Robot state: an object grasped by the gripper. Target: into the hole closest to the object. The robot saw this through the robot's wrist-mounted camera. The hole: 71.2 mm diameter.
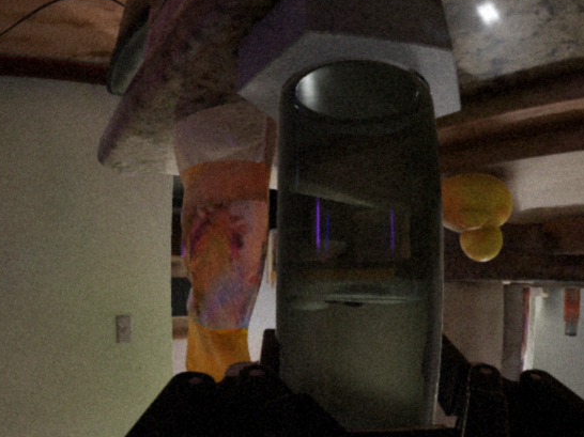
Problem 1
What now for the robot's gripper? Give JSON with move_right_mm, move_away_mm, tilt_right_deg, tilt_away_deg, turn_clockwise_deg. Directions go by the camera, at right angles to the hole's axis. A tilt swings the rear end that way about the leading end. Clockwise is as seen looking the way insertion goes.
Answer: {"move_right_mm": 0.2, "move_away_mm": 10.1, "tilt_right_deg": 1, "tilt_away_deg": 1, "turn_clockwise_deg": 0}
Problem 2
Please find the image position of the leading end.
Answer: (355, 93)
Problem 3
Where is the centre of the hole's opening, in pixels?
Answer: (356, 96)
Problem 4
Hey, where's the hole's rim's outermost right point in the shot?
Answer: (429, 97)
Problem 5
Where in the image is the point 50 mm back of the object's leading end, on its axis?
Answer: (359, 197)
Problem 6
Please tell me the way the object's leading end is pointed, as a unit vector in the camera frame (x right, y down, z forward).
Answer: [0.01, -1.00, -0.04]
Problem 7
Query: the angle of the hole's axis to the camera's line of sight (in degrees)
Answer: 62°
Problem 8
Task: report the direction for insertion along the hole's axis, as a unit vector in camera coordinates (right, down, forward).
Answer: [0.00, -1.00, -0.05]
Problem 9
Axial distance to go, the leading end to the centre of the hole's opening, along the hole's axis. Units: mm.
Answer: 3.7 mm
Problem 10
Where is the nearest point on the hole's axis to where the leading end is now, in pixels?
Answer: (356, 103)
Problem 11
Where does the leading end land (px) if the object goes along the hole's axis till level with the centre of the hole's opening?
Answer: (354, 86)
